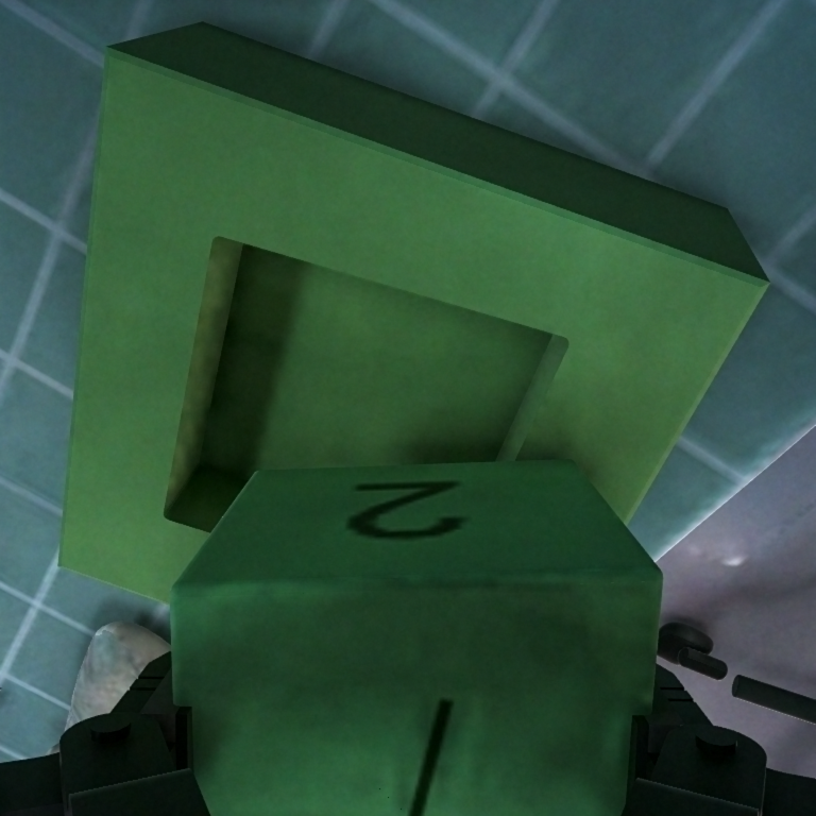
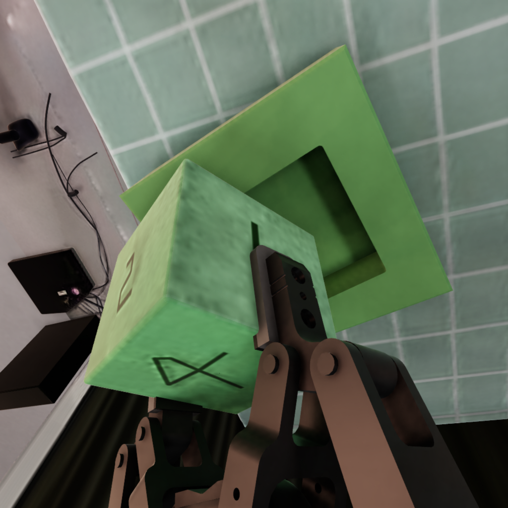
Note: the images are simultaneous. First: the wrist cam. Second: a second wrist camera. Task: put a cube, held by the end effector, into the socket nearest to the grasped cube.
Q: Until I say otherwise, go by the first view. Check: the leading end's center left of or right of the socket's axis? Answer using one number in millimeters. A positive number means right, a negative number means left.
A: 25.9
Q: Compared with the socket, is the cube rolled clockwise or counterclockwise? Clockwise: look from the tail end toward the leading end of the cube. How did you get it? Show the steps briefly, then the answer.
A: Across its leading end, its midline runs from [256, 617] to [564, 623]
Matched to the socket, that would run from [262, 573] to [555, 666]
So it's rolled about 17° counterclockwise
=> counterclockwise
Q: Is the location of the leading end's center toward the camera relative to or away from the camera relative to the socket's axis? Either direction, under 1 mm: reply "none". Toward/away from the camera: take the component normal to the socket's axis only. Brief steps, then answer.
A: The first view: leading end at [410, 620], socket at [343, 439]
The second view: leading end at [215, 245], socket at [293, 247]
Let g be the gap along the axis, d the offset away from the first view's camera, and s the offset to the right in the first view
s ≈ 25.9 mm
In the first view it looks 30.7 mm out along the axis: 0.58 g + 0.81 d - 0.1 s = 30.7
In the second view it looks 0.5 mm out along the axis: 0.47 g - 0.74 d + 0.49 s = 0.5
Solving: g = 18.2 mm, d = 28.0 mm
=> away
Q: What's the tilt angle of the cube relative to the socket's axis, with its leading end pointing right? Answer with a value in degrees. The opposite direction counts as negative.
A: -3
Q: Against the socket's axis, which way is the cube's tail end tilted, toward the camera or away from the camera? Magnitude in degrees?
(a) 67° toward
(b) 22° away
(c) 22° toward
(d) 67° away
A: c
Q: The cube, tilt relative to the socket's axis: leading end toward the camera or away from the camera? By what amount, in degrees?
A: 22° away
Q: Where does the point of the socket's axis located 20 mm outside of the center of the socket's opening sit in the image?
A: [320, 492]
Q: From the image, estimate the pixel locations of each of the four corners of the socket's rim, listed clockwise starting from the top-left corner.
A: [216, 216], [570, 341], [443, 614], [162, 517]
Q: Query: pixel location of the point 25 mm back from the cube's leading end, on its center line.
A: [410, 678]
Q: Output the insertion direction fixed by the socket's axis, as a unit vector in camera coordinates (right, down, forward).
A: [0.16, -0.50, 0.85]
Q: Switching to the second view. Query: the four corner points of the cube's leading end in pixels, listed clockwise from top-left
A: [185, 155], [320, 238], [235, 301], [111, 251]
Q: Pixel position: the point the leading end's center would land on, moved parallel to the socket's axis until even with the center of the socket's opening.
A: [223, 229]
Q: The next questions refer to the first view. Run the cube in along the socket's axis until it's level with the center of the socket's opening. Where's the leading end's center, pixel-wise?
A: [422, 565]
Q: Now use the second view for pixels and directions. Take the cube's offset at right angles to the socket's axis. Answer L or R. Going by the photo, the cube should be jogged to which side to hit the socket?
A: R
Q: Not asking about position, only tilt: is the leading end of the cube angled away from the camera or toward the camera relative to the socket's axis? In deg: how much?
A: 18° toward
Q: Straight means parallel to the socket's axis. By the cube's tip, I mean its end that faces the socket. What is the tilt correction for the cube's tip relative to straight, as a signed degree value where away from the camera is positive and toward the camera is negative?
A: +18°
